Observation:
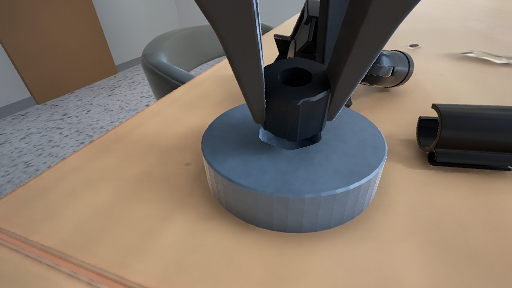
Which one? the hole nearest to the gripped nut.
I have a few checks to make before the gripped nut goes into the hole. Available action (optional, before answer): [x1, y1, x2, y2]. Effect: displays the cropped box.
[240, 40, 390, 190]
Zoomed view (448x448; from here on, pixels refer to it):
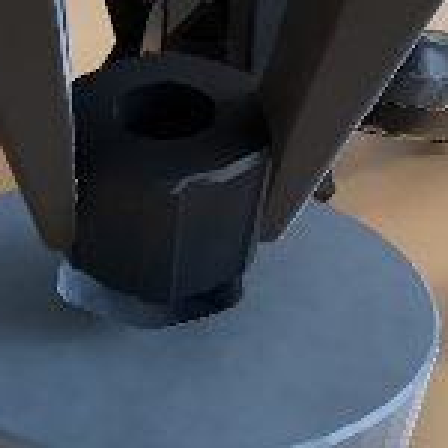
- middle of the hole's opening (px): (149, 272)
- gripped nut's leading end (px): (157, 234)
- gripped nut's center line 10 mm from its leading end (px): (161, 160)
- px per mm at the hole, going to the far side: 4.3
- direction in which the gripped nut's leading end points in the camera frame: [0.07, 0.65, 0.76]
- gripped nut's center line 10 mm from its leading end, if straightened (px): (160, 146)
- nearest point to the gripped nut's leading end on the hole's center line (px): (151, 215)
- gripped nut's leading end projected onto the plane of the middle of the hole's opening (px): (154, 293)
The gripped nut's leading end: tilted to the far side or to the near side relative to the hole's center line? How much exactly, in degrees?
far side, 16°
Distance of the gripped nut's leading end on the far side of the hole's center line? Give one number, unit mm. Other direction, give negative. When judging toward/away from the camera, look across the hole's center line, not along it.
-5
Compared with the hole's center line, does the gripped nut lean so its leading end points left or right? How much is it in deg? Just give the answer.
left, 1°
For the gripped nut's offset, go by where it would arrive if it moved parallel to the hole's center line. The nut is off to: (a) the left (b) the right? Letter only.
b
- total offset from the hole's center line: 5 mm
